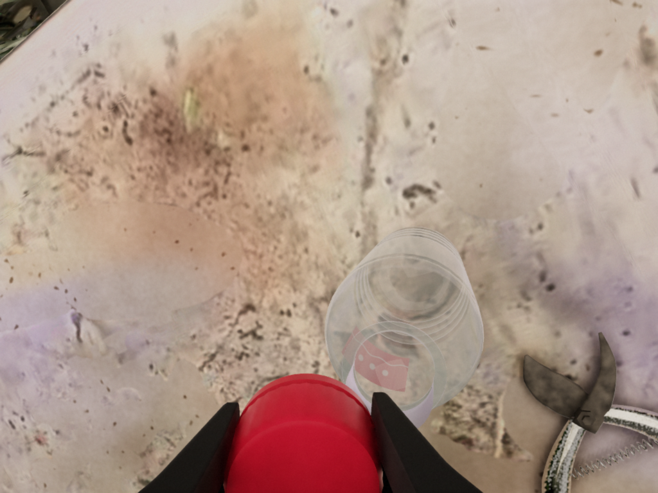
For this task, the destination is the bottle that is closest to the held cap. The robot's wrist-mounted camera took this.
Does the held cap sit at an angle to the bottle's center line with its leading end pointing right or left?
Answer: left
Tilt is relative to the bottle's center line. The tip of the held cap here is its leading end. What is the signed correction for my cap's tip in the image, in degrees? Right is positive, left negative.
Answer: 14°
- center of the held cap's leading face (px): [305, 437]
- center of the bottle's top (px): [388, 394]
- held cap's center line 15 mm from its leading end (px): [303, 481]
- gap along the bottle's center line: 29 mm
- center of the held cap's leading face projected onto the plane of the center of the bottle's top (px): [332, 385]
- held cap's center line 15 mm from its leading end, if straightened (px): [285, 477]
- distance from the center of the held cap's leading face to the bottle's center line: 16 mm
